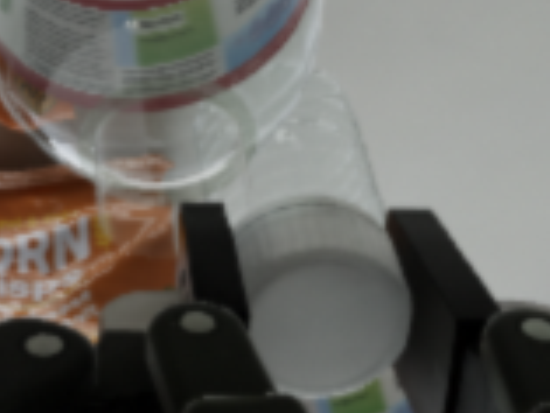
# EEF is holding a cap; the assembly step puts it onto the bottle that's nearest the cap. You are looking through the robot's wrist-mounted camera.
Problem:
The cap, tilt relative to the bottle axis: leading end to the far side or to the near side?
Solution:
far side

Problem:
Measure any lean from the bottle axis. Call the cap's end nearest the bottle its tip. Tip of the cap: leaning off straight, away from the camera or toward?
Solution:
Away

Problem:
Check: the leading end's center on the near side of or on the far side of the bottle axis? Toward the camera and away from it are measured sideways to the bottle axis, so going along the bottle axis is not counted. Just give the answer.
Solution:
far side

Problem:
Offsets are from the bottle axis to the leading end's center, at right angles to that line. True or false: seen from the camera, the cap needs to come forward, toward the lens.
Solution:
True
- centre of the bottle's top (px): (167, 148)
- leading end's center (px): (304, 272)
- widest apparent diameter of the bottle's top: 181 px
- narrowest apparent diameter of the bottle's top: 123 px
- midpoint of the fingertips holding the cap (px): (297, 257)
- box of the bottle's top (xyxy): [78, 82, 257, 207]
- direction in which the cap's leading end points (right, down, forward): [0.02, -0.50, 0.87]
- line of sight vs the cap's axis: 36°
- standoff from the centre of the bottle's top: 22 mm
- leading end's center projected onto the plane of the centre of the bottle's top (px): (281, 171)
